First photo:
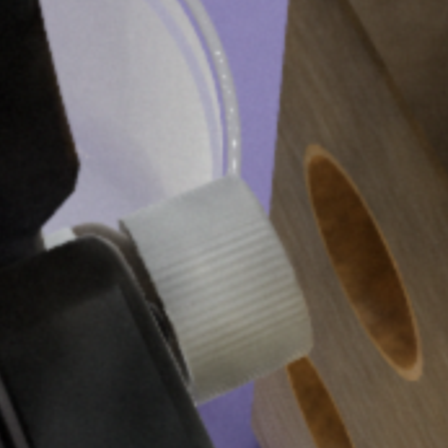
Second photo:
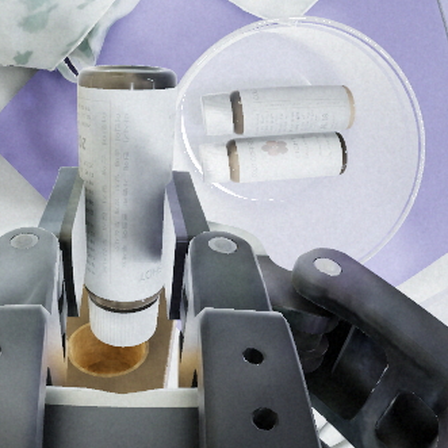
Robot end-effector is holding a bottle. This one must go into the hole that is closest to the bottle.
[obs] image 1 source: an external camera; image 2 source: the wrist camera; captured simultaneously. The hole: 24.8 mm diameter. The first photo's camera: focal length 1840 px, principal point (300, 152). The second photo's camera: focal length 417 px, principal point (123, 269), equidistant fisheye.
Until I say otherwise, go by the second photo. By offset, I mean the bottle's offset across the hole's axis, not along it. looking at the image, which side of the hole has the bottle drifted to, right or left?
right
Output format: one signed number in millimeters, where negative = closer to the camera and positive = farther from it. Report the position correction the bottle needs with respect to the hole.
-1.3
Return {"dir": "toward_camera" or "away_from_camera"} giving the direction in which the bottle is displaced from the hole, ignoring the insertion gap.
{"dir": "away_from_camera"}
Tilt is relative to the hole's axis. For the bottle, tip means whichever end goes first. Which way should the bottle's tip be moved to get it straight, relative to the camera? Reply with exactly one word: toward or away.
away
